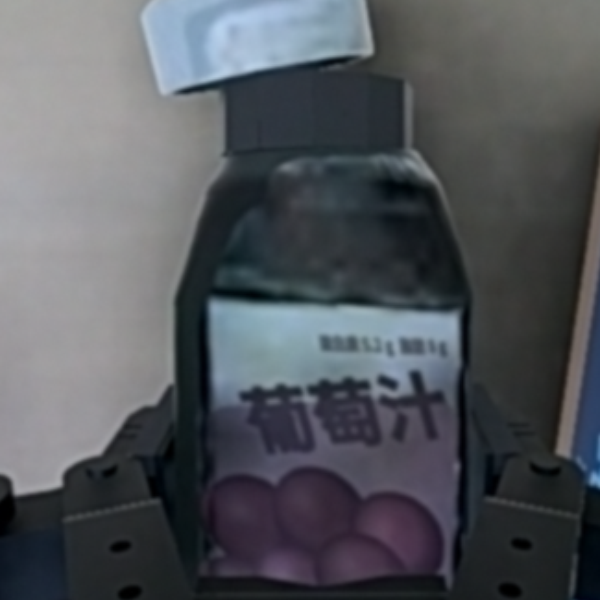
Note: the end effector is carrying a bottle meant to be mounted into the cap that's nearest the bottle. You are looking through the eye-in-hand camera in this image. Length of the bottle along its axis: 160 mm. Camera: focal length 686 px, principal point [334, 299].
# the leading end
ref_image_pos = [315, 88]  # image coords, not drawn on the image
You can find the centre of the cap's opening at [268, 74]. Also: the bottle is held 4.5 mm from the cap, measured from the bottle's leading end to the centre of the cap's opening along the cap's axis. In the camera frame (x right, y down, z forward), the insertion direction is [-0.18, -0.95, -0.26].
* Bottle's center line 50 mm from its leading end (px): [318, 343]
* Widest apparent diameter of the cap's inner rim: 194 px
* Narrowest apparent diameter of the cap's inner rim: 13 px
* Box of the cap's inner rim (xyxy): [171, 55, 362, 93]
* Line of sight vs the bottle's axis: 80 deg
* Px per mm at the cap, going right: 5.0
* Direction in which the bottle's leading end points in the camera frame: [-0.01, -0.99, -0.12]
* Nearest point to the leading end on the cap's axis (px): [272, 97]
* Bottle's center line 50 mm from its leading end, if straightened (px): [360, 330]
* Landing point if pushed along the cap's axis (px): [311, 64]
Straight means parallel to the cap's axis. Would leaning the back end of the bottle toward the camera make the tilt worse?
Yes
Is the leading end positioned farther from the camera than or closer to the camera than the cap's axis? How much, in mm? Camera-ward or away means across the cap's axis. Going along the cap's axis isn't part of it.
Can't tell exactly from this view: somewhere between 14.0 mm closer and 7.0 mm farther. I'd look again from closer, or from another side.
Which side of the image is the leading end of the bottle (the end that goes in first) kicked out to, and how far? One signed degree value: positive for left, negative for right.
-10°
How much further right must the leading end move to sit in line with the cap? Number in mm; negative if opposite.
-8.7
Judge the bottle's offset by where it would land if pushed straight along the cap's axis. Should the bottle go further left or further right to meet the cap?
left
